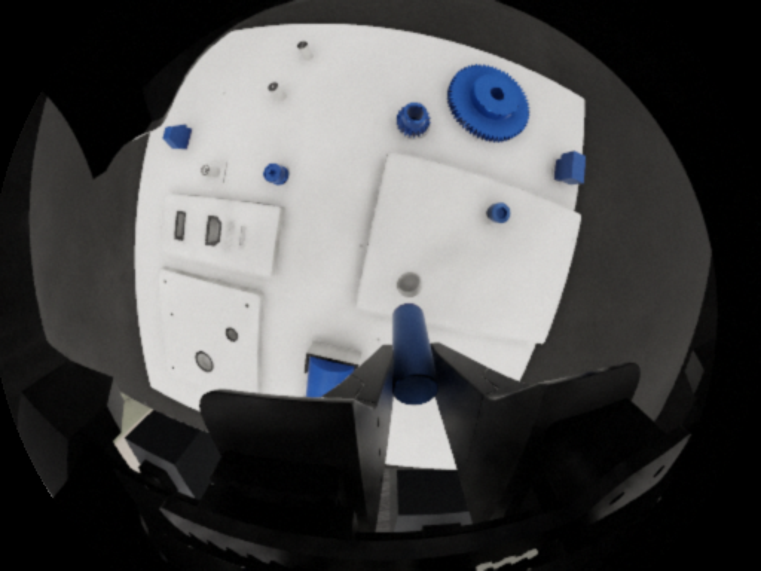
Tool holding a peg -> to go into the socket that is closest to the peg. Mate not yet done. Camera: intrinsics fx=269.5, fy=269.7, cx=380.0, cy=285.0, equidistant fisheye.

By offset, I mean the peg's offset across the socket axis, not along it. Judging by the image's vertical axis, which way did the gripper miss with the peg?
Down
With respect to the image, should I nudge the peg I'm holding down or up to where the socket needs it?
up
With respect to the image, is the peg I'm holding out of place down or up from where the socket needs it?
down
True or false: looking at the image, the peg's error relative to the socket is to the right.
False
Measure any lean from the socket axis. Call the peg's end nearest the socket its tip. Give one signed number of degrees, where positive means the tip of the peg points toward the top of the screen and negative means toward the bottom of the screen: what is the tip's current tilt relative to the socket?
11
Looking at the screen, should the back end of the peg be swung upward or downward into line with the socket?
upward
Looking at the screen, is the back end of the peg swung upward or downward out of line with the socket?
downward
